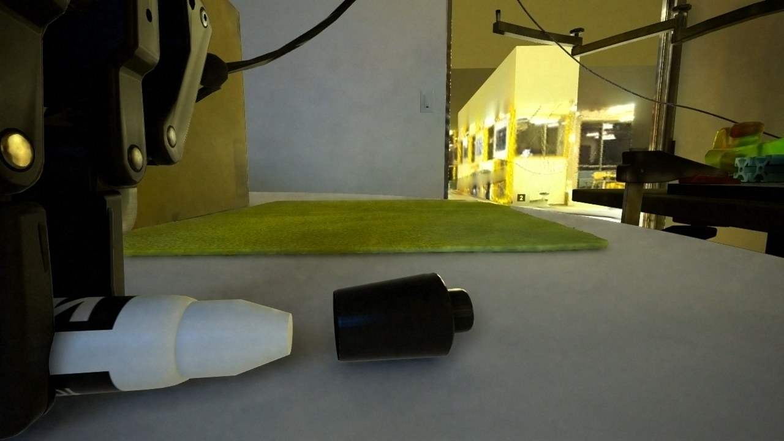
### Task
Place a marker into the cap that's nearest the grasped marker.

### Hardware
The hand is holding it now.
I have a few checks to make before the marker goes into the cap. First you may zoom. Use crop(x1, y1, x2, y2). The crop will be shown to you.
crop(0, 31, 410, 441)
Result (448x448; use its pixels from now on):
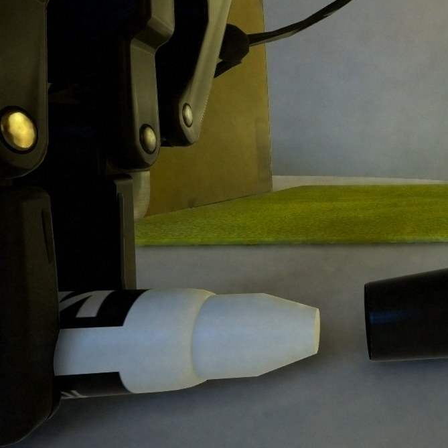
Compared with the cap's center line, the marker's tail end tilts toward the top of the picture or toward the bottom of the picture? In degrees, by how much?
up, 4°
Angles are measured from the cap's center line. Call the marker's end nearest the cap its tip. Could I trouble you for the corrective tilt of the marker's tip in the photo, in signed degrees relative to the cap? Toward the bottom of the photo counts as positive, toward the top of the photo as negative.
-4°
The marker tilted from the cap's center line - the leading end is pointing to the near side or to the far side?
near side
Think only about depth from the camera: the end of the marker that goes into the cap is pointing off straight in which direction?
Toward the camera
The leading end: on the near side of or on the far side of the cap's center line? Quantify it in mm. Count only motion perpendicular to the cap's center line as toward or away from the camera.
Can't tell exactly from this view: somewhere between 5 mm to the near side and 8 mm to the far side. A closer look or another angle would help.
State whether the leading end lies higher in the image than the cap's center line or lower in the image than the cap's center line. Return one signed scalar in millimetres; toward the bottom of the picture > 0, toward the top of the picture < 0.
1
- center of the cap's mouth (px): (368, 321)
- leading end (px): (317, 330)
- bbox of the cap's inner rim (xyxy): [365, 284, 372, 360]
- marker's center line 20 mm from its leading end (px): (201, 336)
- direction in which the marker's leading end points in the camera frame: [0.99, 0.00, 0.15]
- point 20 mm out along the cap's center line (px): (261, 333)
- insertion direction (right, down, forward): [0.97, -0.05, 0.23]
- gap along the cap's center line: 10 mm
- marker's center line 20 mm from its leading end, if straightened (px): (198, 344)
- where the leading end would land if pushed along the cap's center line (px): (370, 324)
